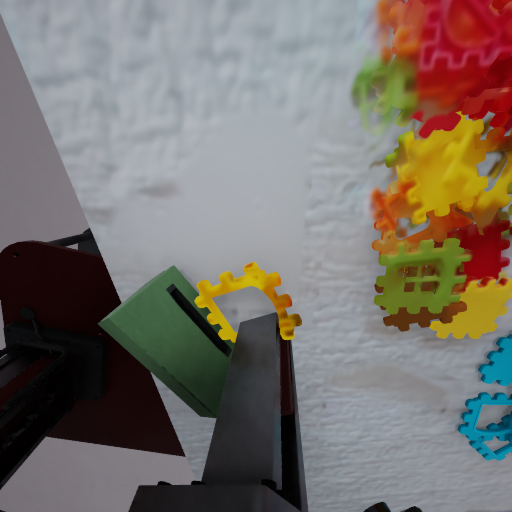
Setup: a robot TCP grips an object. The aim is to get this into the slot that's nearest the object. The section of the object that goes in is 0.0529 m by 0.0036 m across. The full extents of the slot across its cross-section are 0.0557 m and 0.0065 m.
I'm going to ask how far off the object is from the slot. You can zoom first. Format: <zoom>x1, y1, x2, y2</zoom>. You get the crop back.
<zoom>140, 220, 360, 440</zoom>
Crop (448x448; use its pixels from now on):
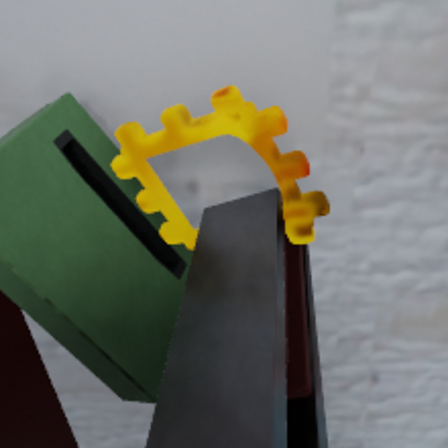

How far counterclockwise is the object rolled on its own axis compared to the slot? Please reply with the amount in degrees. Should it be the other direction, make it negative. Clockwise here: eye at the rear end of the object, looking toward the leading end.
1

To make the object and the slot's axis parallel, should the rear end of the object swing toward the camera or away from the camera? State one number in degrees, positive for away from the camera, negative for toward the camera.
-12

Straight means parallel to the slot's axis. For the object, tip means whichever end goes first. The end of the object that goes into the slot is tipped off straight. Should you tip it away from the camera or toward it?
away

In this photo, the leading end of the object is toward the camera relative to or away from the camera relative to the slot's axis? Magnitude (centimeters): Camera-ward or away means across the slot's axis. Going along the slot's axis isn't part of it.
toward, 0.03 cm

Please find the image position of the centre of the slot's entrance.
(124, 209)

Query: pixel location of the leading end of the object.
(140, 203)

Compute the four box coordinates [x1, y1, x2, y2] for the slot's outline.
[62, 139, 179, 271]

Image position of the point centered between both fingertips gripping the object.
(255, 225)

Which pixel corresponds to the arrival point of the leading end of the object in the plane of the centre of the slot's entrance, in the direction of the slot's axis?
(123, 208)
